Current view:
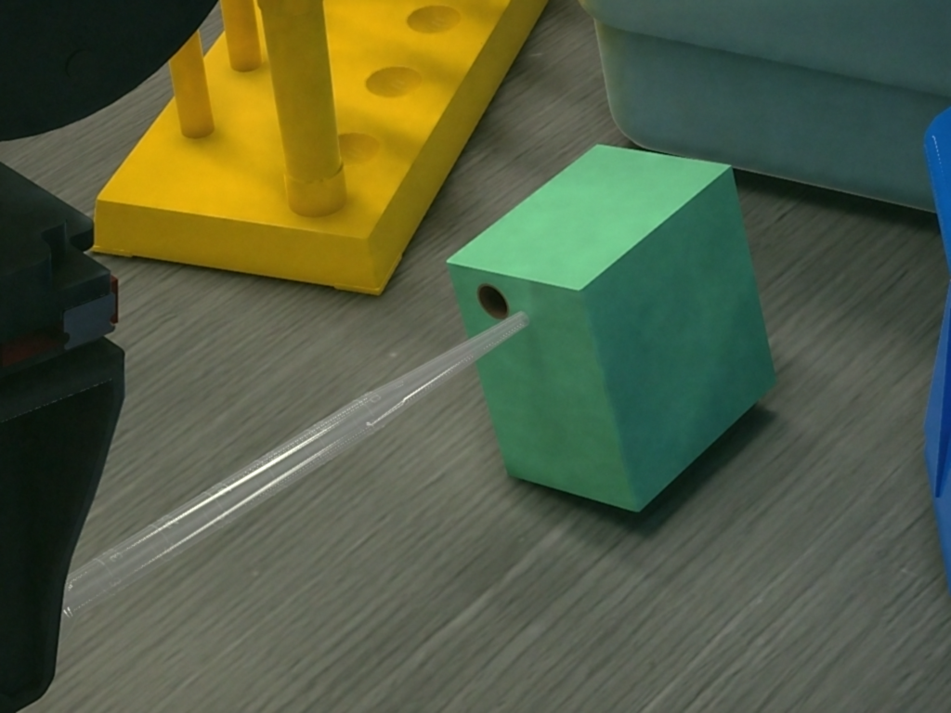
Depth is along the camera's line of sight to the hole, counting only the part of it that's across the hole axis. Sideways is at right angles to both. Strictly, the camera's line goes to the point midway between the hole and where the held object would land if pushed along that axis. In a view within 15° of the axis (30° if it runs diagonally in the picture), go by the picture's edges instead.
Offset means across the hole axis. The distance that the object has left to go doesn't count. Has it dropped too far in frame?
Yes
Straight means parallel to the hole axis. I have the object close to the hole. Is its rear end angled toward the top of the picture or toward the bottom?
Top
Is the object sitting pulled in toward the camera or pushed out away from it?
Pulled in toward the camera, 5.9 mm.
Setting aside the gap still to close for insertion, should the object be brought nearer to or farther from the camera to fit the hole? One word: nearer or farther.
farther
